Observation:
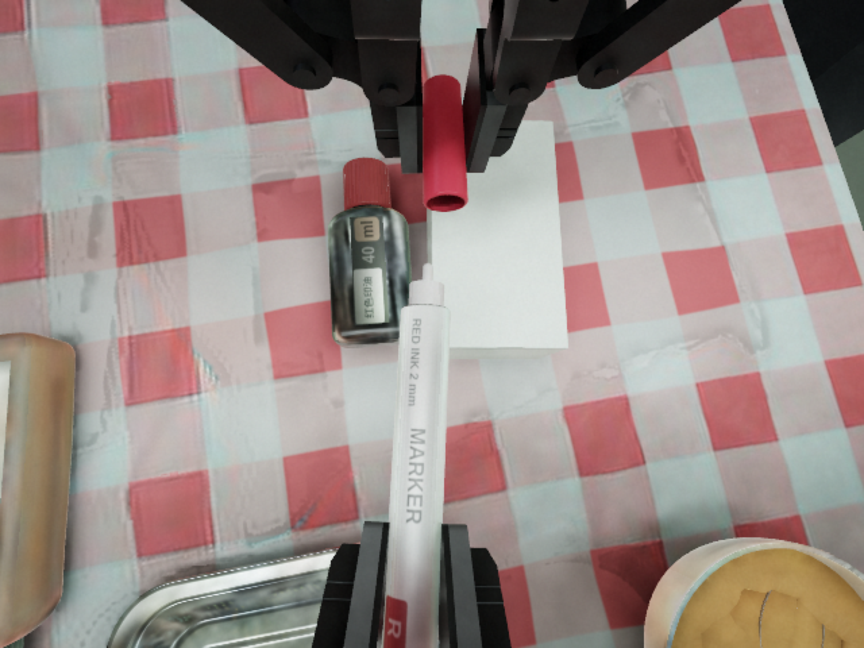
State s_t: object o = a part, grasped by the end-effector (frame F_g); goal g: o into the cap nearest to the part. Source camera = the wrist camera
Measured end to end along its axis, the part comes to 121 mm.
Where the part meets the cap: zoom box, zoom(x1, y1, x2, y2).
zoom(330, 150, 590, 410)
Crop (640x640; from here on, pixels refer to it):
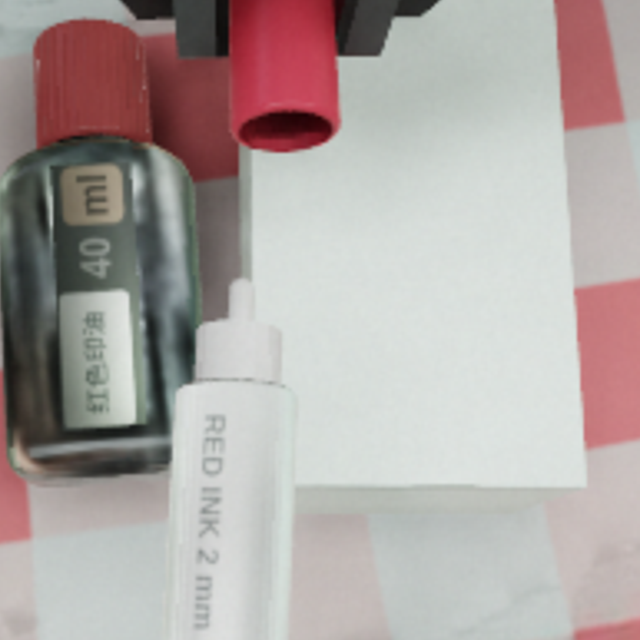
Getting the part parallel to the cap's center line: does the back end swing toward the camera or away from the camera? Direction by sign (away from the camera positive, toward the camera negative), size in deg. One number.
1
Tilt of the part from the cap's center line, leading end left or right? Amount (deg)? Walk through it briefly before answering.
Leading end at (242, 278)
30 mm back along its center line: (230, 520)
If it were straight, that would be at (249, 521)
The difference has a component of 18.6 px left
At about 8.42 px/mm, that's 18.6 / 8.42 = 2.2 mm
Its back end leans asin(2.2 / 30) = 4° that way, so its leading end points right
Answer: right, 4 degrees
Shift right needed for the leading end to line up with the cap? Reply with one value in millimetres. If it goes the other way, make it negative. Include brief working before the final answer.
Leading end at (242, 278), cap at (286, 132)
Gap along the axis ≈ 19.1 mm
Pushed straight in, it lands at (238, 132)
Its miss has a component of 47.6 px left
Scale that way ≈ 7.91 px/mm
Offset = 47.6 / 7.91 = 6.0 mm
Answer: 6.0
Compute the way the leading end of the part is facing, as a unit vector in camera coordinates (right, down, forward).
[0.05, -0.98, 0.19]
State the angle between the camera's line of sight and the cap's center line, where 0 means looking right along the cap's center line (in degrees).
66 degrees
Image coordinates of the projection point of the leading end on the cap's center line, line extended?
(291, 277)
